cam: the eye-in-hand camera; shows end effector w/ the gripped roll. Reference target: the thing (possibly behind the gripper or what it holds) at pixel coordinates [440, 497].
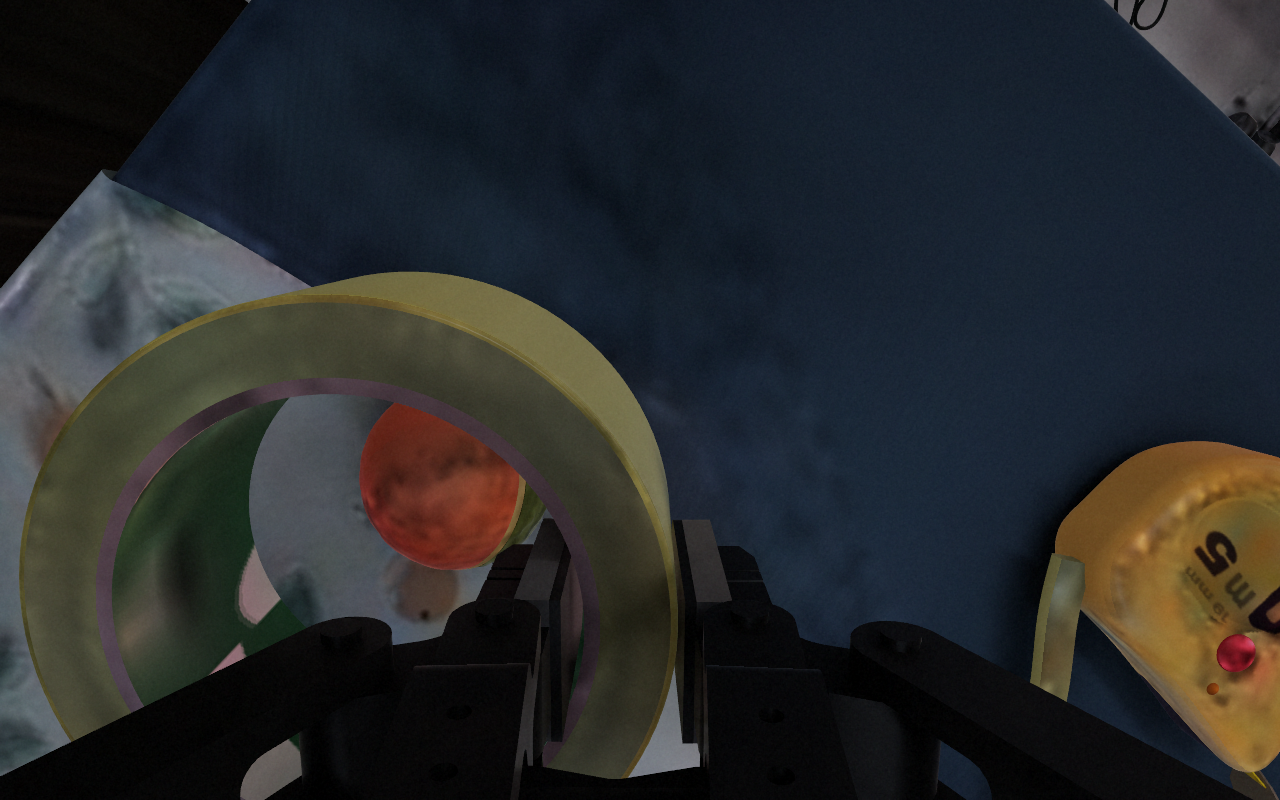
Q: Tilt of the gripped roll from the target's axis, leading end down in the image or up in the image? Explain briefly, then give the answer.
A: Leading end at (424, 518)
30 mm back along its center line: (381, 578)
If it were straight, that would be at (390, 565)
The difference has a component of 13.2 px down in the image
At about 5.44 px/mm, that's 13.2 / 5.44 = 2.4 mm
Its rear end leans asin(2.4 / 30) = 5° that way, so its leading end points up in the image
Answer: Up

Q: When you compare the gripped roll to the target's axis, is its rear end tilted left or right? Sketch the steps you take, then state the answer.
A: Leading end at (424, 518)
30 mm back along its center line: (381, 578)
If it were straight, that would be at (390, 565)
The difference has a component of 9.1 px left
At about 5.72 px/mm, that's 9.1 / 5.72 = 1.6 mm
Its rear end leans asin(1.6 / 30) = 3° that way, so its leading end points right
Answer: Left

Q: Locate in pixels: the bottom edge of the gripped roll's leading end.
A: (437, 736)

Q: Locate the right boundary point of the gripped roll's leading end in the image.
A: (669, 519)

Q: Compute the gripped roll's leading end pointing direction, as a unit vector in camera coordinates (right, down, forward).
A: [0.01, -0.22, 0.98]

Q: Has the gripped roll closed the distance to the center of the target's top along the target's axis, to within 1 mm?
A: No

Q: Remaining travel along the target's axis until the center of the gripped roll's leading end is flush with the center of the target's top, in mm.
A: 17.7 mm

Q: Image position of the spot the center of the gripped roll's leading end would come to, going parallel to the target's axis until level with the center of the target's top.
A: (440, 497)
